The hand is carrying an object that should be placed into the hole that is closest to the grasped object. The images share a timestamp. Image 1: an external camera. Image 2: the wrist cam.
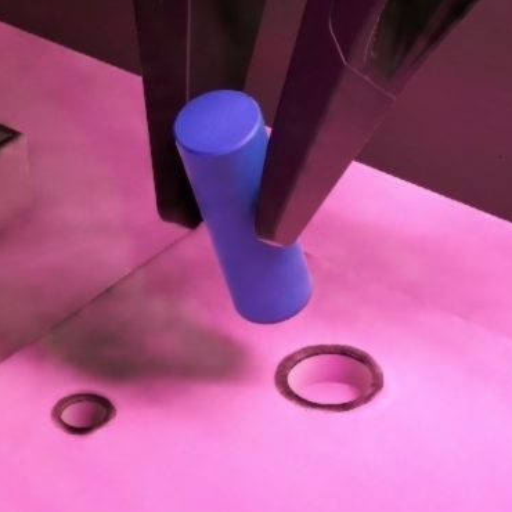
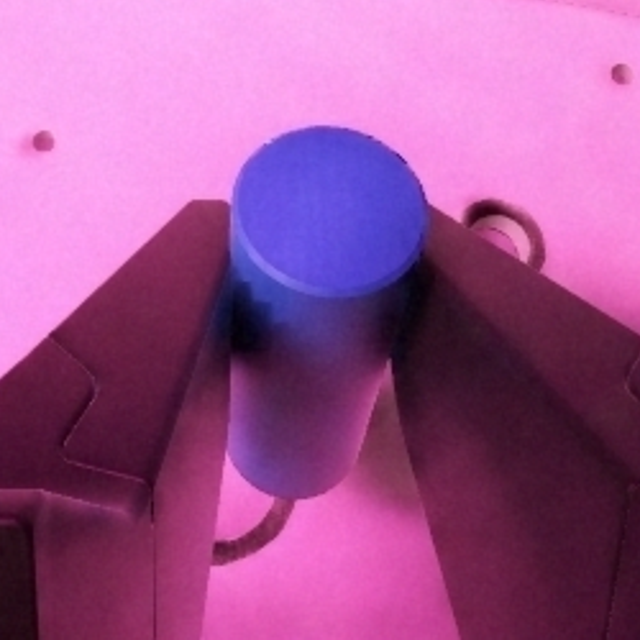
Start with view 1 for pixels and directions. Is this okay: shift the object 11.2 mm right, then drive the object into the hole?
No. Swing the object's back end 11° right and 15° away from the camera, pivoting on its leading end. Then make that move, and push it straight in.
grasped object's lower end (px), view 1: [273, 293]
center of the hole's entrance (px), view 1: [330, 377]
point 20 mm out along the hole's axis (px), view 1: [330, 296]
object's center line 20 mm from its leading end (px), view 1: [251, 227]
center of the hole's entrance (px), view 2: [214, 471]
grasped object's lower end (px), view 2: [291, 428]
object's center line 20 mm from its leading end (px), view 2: [304, 356]
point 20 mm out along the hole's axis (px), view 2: [202, 470]
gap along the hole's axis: 20.8 mm
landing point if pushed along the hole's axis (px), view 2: [292, 435]
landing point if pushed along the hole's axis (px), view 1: [274, 377]
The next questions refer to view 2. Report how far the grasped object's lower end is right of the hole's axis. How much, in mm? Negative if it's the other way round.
10.3
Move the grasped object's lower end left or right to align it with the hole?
left
